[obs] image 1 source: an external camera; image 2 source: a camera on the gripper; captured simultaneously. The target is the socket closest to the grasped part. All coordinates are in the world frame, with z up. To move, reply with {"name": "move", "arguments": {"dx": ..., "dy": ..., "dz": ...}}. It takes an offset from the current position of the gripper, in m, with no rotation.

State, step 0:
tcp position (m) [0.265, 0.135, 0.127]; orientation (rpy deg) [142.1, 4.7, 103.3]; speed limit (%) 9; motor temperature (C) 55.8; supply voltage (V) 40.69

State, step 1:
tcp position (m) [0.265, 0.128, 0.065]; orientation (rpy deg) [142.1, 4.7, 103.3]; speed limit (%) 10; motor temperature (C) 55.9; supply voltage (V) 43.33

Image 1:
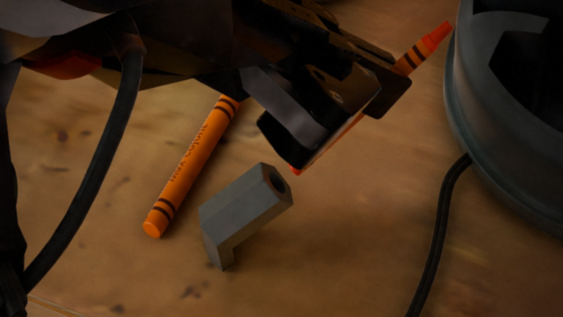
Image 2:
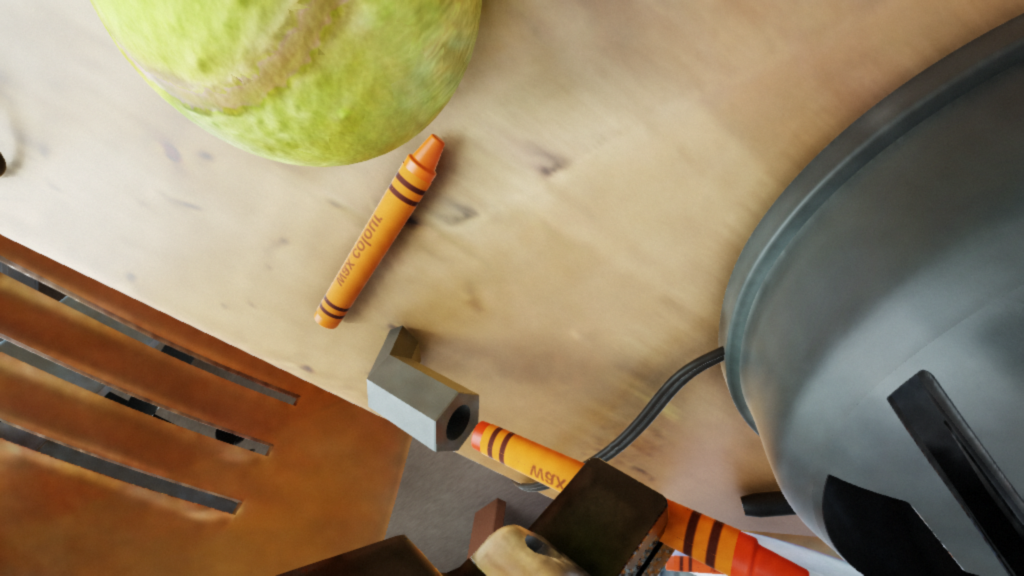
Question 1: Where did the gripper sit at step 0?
[0.265, 0.135, 0.127]
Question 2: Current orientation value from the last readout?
[142.1, 4.7, 103.3]
